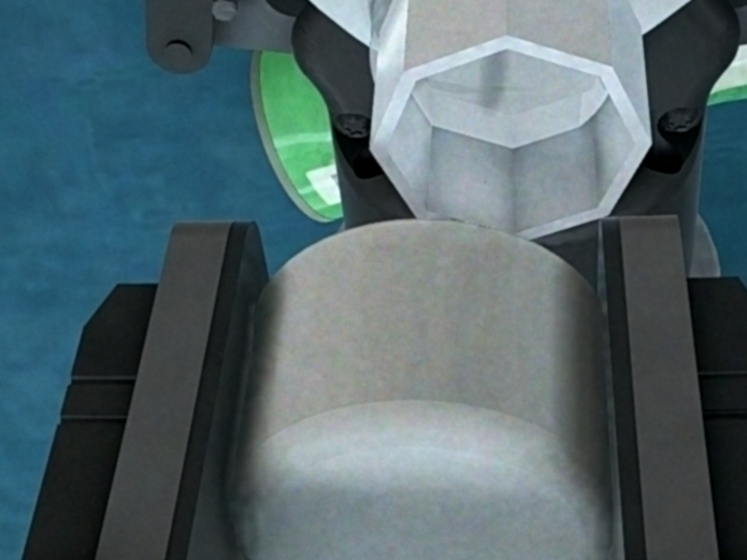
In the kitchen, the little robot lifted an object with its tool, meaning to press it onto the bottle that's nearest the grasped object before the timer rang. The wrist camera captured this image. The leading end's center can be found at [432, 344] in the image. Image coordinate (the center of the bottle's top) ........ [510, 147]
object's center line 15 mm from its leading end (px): [424, 481]
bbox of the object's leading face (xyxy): [252, 216, 612, 452]
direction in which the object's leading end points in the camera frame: [0.02, -0.73, 0.69]
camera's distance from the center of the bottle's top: 15.1 cm
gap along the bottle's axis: 18.2 mm
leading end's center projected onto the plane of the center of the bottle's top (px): [438, 201]
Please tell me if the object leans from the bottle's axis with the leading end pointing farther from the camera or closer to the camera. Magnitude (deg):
0°
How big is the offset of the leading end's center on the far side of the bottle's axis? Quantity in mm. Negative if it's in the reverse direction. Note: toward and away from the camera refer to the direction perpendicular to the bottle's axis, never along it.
7.4
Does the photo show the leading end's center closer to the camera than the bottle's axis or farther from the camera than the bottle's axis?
farther
